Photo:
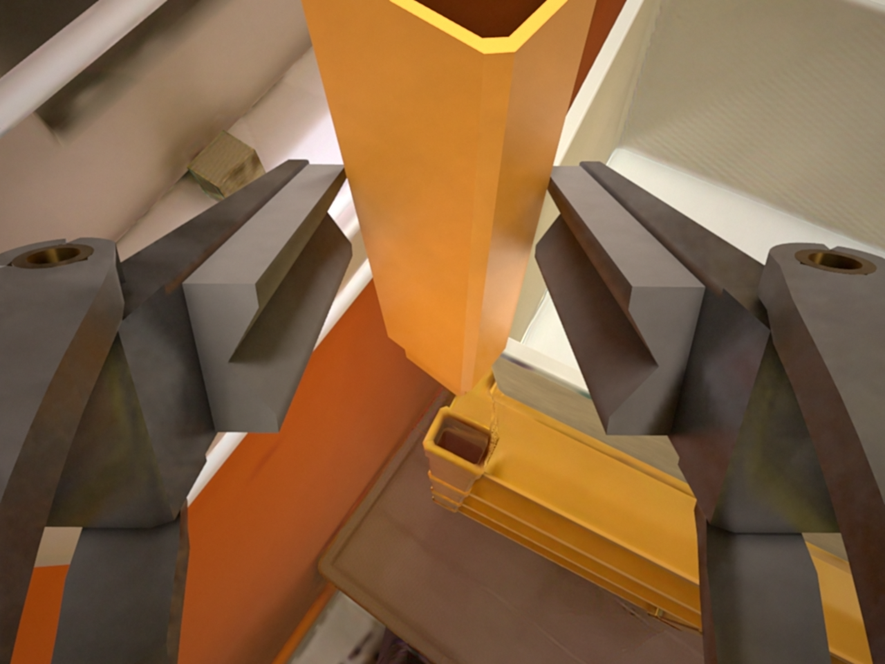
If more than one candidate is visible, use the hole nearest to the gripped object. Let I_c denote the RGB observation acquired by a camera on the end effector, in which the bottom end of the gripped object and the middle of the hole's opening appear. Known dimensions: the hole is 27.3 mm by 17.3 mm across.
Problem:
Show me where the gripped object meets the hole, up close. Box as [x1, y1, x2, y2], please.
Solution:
[300, 160, 680, 540]
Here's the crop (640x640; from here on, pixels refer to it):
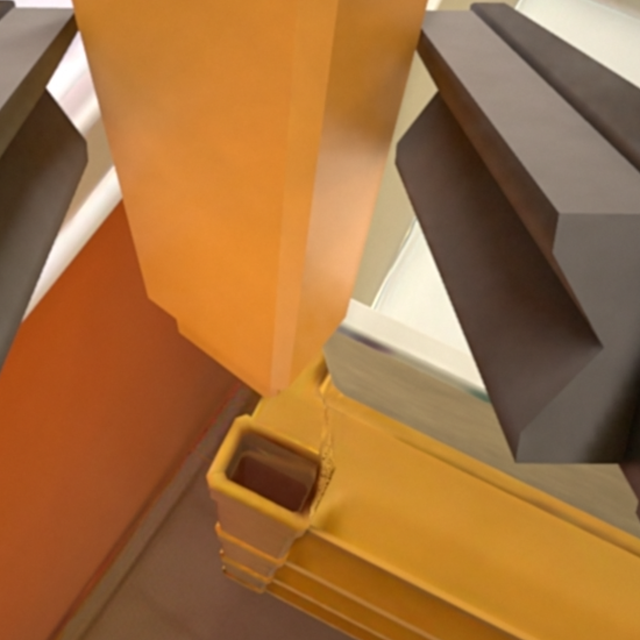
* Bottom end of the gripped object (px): (245, 335)
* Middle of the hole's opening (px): (271, 472)
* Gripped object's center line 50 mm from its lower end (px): (244, 226)
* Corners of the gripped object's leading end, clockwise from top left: (221, 271), (319, 343), (271, 402), (172, 327)
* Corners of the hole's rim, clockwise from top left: (245, 429), (321, 467), (298, 516), (221, 477)
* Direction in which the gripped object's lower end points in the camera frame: [0.01, 0.39, 0.92]

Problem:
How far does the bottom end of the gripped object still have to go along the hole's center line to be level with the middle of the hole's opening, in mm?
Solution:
Can't tell exactly from nearly end-on: about 101 to 133 mm. A look from the side would settle it.
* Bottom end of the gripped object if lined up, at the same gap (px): (296, 379)
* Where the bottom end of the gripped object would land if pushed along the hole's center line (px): (239, 442)
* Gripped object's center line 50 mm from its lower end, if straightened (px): (251, 241)

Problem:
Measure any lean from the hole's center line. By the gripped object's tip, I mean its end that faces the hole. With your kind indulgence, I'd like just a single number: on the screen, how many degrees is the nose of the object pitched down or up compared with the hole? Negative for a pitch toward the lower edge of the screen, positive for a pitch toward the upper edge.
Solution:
-2.9°

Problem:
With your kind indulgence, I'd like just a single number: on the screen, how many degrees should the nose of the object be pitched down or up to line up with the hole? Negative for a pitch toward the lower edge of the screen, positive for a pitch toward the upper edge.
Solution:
+2.9°

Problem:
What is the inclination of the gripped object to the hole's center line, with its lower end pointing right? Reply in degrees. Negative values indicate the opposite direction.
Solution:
1.2

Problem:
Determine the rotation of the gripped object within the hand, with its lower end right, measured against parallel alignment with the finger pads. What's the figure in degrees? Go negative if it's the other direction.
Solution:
0.7

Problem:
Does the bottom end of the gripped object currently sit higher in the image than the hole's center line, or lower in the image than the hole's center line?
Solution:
Higher

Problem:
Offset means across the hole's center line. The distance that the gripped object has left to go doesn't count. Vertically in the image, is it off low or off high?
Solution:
High

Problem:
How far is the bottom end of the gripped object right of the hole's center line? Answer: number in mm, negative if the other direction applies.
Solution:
-10.2

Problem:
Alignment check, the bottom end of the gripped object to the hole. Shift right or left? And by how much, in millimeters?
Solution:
Right, 10.2 mm

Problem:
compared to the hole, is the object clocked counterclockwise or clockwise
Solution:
clockwise

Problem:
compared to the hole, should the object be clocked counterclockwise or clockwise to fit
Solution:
counterclockwise
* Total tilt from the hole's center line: 3.2 degrees
